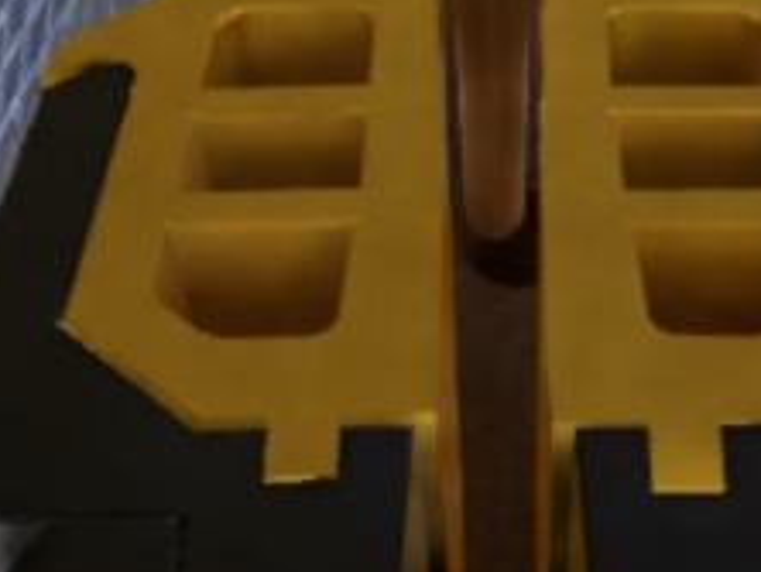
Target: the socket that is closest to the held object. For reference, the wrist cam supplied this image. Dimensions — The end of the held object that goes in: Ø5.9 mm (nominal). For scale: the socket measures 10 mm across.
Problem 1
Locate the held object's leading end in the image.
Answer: (495, 228)
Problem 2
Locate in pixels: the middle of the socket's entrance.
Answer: (516, 236)
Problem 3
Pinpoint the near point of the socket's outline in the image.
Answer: (509, 287)
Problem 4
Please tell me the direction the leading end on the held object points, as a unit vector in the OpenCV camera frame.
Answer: [0.02, 0.79, 0.61]
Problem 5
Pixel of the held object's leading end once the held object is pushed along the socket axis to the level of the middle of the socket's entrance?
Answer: (493, 238)
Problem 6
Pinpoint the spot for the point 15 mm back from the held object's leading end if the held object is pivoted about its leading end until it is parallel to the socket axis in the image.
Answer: (506, 130)
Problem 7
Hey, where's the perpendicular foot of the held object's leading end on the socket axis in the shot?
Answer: (517, 225)
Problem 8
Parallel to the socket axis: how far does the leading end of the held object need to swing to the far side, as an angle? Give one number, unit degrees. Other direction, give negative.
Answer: 9
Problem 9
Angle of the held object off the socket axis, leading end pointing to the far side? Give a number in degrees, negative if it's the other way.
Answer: -9
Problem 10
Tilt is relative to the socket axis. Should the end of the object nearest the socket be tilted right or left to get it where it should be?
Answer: left
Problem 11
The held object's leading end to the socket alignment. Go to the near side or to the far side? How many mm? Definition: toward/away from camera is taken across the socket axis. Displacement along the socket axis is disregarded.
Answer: 0.5 mm to the far side
